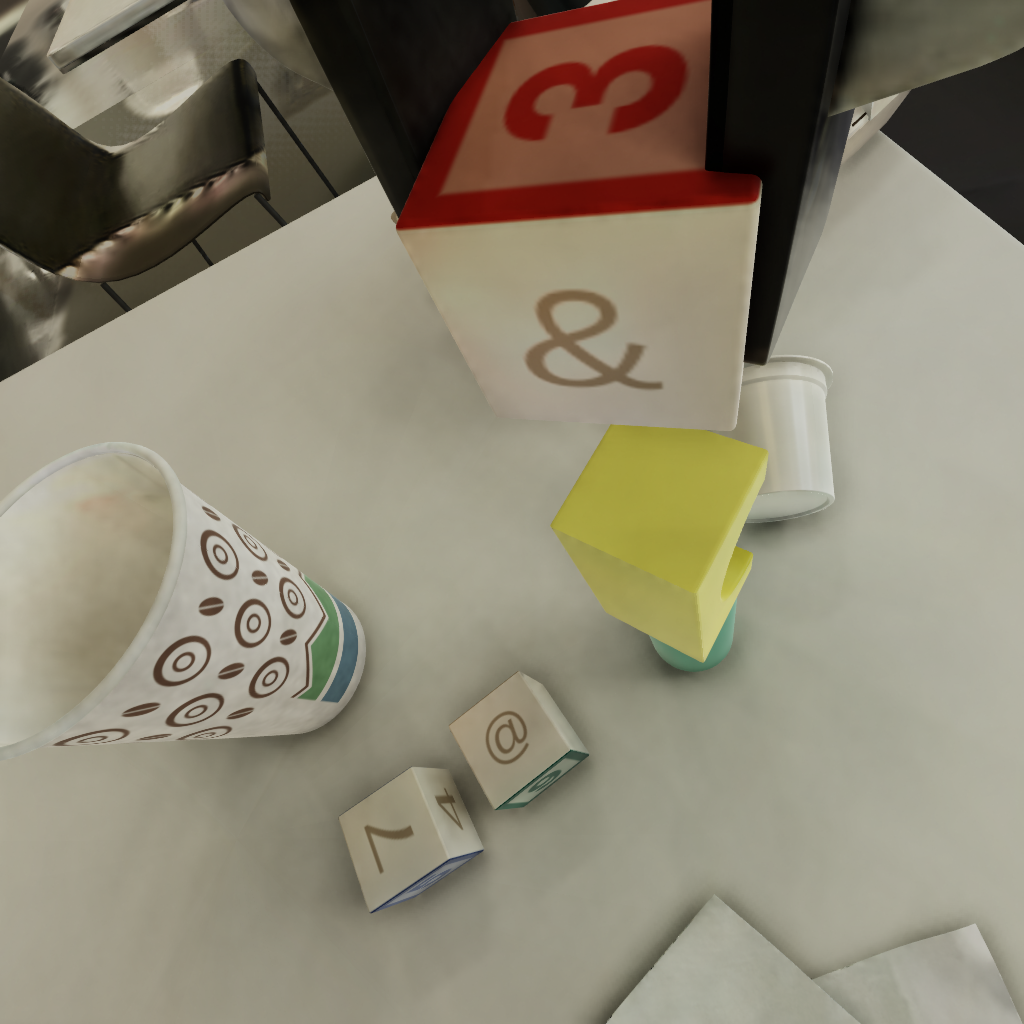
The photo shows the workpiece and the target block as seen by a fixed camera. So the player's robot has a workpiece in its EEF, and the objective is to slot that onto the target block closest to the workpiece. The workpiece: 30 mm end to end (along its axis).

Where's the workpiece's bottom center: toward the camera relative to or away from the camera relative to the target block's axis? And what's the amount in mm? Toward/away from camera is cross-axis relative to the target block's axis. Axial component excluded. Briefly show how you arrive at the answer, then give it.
Bottom at (627, 331), target block at (655, 489)
Gap along the axis ≈ 33.0 mm
Pushed straight on, it lands at (651, 454)
Its miss has a component of 35.0 px away from the camera
Scale that way ≈ 4.85 px/mm
Offset = 35.0 / 4.85 = 7.2 mm
Answer: 7.2 mm away

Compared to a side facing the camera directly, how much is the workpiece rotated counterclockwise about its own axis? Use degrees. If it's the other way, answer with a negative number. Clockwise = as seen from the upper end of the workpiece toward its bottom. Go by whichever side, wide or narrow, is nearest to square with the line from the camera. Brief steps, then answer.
Across its bottom, its midline runs from (521, 331) to (748, 331)
Square to the camera, that would run from (518, 355) to (746, 305)
So it's rolled about 16° clockwise
Answer: -16

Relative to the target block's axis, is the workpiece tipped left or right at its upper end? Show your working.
Bottom at (627, 331)
30 mm back along its center line: (591, 94)
If it were straight, that would be at (580, 99)
The difference has a component of 11.1 px right
At about 11.89 px/mm, that's 11.1 / 11.89 = 0.9 mm
Its upper end leans asin(0.9 / 30) = 2° that way, so its bottom points left
Answer: Right

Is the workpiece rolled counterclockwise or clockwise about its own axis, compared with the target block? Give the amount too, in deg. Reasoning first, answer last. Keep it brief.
Across its bottom, its midline runs from (521, 331) to (748, 331)
Matched to the target block, that would run from (534, 306) to (737, 361)
So it's rolled about 18° counterclockwise
Answer: 18° counterclockwise

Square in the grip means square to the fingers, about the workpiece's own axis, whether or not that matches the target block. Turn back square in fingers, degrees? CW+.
+13°

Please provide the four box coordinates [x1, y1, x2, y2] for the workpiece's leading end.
[494, 243, 759, 434]

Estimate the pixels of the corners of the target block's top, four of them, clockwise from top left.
(621, 402), (771, 450), (696, 595), (547, 526)

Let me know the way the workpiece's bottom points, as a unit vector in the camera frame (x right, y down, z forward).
[0.28, 0.42, 0.86]

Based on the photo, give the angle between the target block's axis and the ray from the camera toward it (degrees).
27

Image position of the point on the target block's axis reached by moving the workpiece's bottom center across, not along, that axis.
(631, 374)

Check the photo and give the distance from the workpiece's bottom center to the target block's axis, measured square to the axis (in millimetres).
7.2
